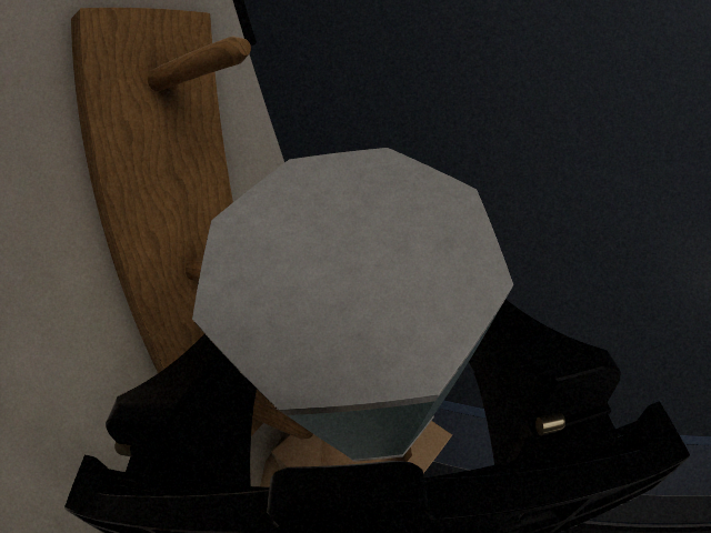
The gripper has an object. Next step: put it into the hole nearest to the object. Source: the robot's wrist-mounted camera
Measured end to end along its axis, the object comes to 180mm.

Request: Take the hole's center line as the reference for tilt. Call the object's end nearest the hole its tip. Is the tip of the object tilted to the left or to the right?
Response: The tip is tilted to the right.
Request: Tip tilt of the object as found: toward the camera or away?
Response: As found, the tip is tilted 15° away from the camera.
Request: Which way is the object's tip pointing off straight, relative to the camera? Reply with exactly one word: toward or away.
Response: away
